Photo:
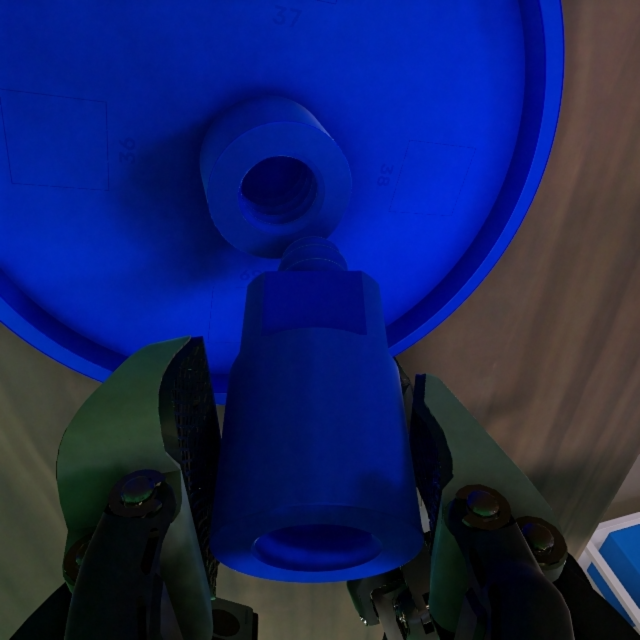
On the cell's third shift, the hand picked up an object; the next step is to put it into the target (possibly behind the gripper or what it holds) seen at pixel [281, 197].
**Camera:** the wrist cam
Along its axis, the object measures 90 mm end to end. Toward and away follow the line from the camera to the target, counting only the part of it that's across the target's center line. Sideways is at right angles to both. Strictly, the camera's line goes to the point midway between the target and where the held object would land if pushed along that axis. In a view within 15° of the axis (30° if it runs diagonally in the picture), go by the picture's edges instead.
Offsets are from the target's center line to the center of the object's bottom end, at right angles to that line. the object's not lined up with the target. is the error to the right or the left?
to the right
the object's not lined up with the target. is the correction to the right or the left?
to the left
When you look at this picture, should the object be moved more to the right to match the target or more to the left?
left
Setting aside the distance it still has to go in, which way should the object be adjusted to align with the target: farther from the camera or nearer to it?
Nearer
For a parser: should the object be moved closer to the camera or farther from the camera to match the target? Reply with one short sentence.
It should be moved closer to the camera.
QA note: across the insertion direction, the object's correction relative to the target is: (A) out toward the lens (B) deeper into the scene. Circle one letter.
A
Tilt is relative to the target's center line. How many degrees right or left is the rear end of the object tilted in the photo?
16° left.
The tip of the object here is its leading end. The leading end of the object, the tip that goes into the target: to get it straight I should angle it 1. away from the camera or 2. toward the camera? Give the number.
1
